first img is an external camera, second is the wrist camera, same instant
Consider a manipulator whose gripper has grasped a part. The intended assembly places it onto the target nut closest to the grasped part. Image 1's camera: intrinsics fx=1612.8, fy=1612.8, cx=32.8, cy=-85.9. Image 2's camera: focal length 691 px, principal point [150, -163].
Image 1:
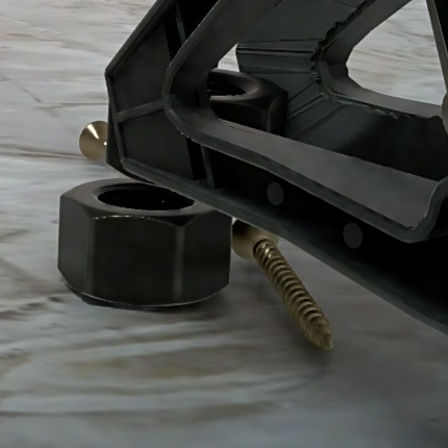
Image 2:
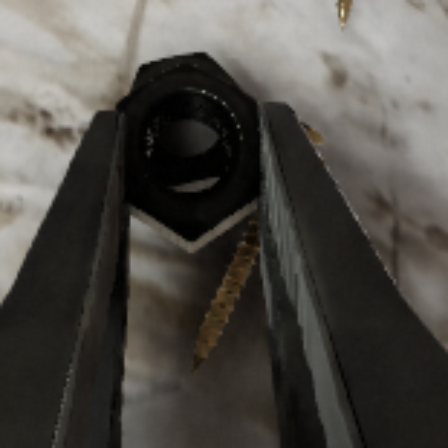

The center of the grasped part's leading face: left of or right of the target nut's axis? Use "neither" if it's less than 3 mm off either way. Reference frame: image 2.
neither

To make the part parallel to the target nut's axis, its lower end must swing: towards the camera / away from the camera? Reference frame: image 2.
towards

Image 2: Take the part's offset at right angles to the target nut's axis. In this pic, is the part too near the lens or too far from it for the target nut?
Too near

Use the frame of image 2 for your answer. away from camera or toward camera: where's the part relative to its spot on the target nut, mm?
toward camera, 8.8 mm
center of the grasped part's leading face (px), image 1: [194, 171]
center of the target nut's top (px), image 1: [146, 195]
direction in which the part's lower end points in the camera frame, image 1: [-0.05, 0.99, 0.11]
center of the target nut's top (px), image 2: [184, 115]
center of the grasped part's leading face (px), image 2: [188, 163]
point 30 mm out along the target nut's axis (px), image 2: [184, 42]
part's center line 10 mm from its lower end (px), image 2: [187, 146]
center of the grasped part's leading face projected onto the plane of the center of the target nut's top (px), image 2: [188, 172]
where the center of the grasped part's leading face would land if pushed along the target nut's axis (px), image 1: [192, 210]
